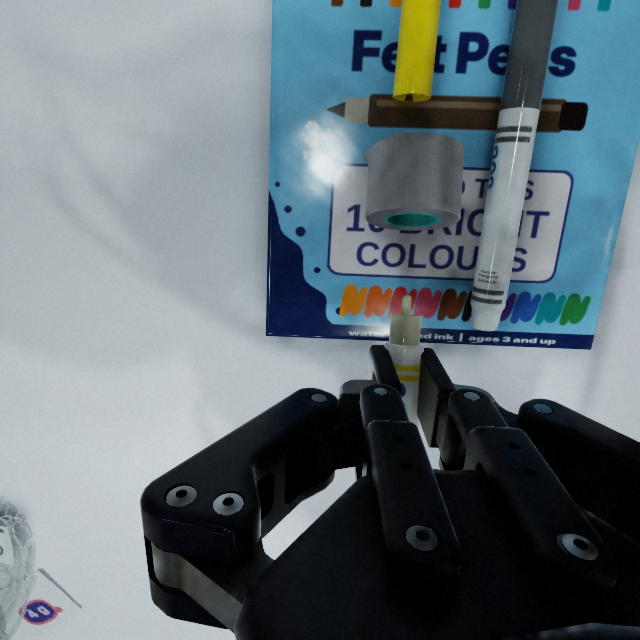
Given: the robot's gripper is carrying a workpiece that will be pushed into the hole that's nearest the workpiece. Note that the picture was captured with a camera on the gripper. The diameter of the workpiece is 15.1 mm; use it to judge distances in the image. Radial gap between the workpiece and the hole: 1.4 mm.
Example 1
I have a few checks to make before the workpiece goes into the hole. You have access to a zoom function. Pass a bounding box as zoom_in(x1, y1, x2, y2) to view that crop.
zoom_in(300, 150, 540, 390)
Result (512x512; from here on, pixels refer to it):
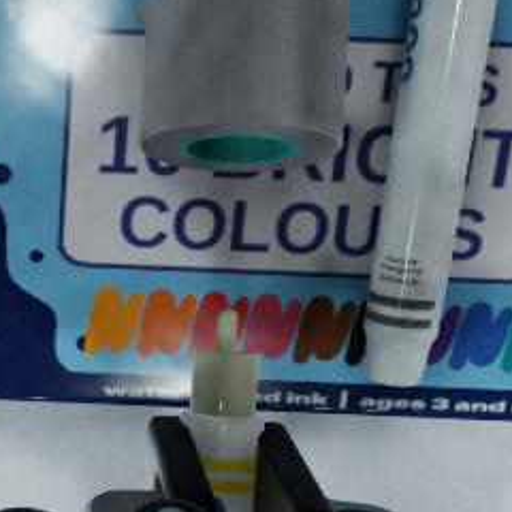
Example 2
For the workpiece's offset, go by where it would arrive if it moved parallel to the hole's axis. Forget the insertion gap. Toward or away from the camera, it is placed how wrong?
Too far away from the camera
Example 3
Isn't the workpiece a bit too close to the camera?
No
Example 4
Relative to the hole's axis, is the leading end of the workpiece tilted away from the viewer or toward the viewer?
toward
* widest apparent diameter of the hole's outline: 104 px
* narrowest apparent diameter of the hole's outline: 26 px
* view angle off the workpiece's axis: 90°
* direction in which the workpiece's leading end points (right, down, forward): [0.05, -1.00, -0.06]
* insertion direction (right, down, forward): [0.06, -1.00, 0.01]
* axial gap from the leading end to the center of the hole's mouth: 27.6 mm
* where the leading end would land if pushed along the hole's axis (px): (237, 154)
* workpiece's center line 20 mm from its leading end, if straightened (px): (222, 420)
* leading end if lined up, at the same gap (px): (230, 306)
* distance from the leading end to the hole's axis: 3.3 mm
